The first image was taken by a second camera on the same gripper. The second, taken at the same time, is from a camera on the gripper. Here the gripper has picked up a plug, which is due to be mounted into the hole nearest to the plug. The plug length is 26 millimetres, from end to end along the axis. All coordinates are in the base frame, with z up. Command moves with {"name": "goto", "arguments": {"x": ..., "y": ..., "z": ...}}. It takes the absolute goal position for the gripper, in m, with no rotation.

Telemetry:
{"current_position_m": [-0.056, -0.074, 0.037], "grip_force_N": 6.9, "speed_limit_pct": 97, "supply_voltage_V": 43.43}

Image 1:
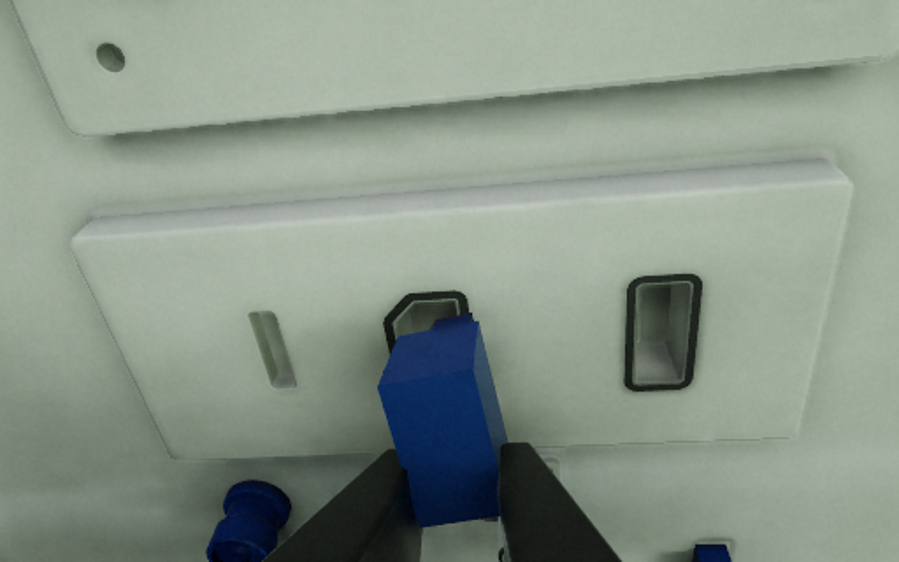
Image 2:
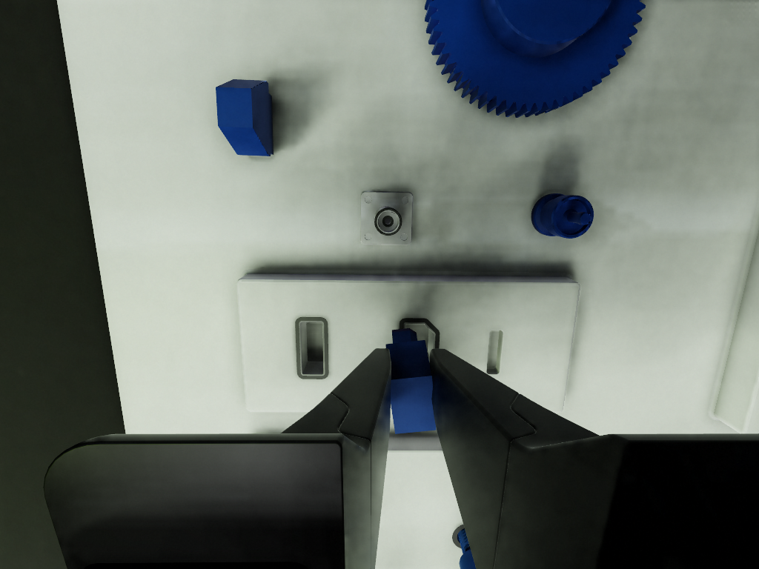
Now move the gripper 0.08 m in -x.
{"name": "goto", "arguments": {"x": -0.136, "y": -0.074, "z": 0.037}}
